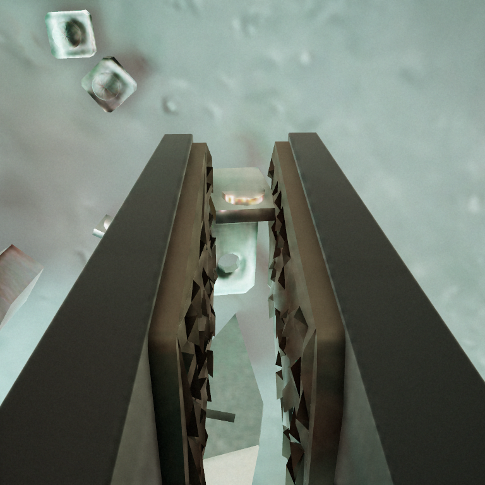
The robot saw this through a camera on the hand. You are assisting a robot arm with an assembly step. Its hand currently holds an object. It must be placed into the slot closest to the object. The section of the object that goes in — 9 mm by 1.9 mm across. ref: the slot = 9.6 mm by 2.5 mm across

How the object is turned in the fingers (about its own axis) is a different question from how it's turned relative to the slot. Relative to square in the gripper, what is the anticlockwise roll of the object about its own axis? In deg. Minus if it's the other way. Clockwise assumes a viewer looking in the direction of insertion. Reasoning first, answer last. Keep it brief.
Across its leading end, its midline runs from (201, 293) to (252, 289)
Square in the fingers, that would run from (200, 290) to (253, 291)
So it's rolled about 10° anticlockwise
Answer: 10
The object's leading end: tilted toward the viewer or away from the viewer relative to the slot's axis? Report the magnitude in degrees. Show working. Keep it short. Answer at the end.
Leading end at (227, 291)
20 mm back along its center line: (230, 182)
If it were straight, that would be at (241, 182)
The difference has a component of 1.0 px toward the viewer
At about 2.39 px/mm, that's 1.0 / 2.39 = 0.4 mm
Its back end leans asin(0.4 / 20) = 1° that way, so its leading end points away from the viewer
Answer: Away, 1°
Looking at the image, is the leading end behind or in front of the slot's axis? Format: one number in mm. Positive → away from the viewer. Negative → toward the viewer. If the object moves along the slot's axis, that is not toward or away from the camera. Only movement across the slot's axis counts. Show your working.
Leading end at (227, 291), slot at (212, 414)
Gap along the axis ≈ 37.4 mm
Pushed straight in, it lands at (206, 444)
Its miss has a component of 30.8 px toward the viewer
Scale that way ≈ 3.68 px/mm
Offset = 30.8 / 3.68 = 8.4 mm
Answer: -8.4
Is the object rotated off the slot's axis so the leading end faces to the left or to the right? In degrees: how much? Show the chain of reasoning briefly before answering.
Leading end at (227, 291)
20 mm back along its center line: (230, 182)
If it were straight, that would be at (241, 182)
The difference has a component of 11.1 px to the left
At about 6.49 px/mm, that's 11.1 / 6.49 = 1.7 mm
Its back end leans asin(1.7 / 20) = 5° that way, so its leading end points to the right
Answer: Right, 5°
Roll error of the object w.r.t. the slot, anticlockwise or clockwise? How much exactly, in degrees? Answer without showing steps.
Anticlockwise, 18°
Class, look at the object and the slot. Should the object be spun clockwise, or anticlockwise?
clockwise
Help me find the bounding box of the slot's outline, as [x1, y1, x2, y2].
[190, 406, 235, 422]
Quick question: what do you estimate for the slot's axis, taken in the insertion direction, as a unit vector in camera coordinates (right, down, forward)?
[-0.12, 0.88, 0.46]
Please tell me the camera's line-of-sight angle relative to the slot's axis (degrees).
45°
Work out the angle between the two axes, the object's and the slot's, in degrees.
5°
